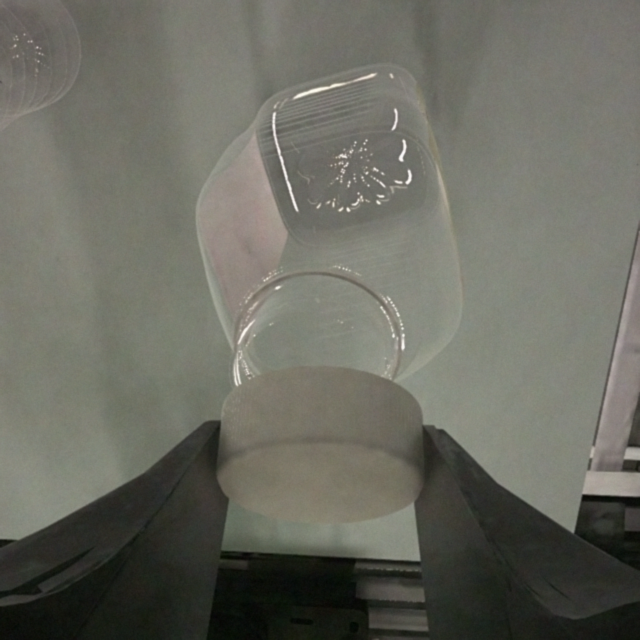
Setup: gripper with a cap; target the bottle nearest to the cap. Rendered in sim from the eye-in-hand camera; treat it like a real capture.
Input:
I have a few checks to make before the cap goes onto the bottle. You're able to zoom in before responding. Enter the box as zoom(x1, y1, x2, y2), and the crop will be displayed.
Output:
zoom(200, 230, 520, 550)
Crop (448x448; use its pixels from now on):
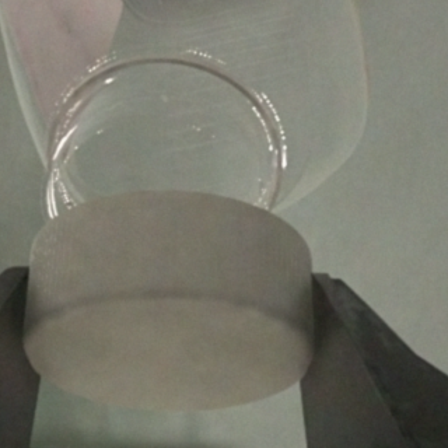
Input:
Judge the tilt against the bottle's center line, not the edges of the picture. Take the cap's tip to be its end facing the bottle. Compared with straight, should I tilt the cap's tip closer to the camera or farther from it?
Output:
Farther from the camera.
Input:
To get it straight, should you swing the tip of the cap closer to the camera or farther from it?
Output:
farther
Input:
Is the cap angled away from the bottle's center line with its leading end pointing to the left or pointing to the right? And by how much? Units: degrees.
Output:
6 deg left
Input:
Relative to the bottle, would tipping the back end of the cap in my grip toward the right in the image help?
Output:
No
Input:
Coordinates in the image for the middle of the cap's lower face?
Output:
[171, 264]
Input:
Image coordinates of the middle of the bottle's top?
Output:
[155, 213]
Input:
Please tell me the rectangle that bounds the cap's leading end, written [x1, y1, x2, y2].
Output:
[31, 189, 311, 323]
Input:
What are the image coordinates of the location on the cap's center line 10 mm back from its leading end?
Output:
[169, 324]
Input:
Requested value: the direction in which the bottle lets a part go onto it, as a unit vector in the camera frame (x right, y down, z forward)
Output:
[0.08, -0.46, 0.88]
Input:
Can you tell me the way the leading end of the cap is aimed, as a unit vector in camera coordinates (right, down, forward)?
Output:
[0.03, -0.81, 0.59]
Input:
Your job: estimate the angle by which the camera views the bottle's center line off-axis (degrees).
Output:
33
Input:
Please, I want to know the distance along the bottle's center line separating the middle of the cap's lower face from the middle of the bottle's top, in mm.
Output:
13.7
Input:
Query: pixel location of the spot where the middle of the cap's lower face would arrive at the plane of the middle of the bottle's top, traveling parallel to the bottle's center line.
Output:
[177, 215]
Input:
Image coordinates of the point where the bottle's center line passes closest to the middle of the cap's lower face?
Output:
[147, 261]
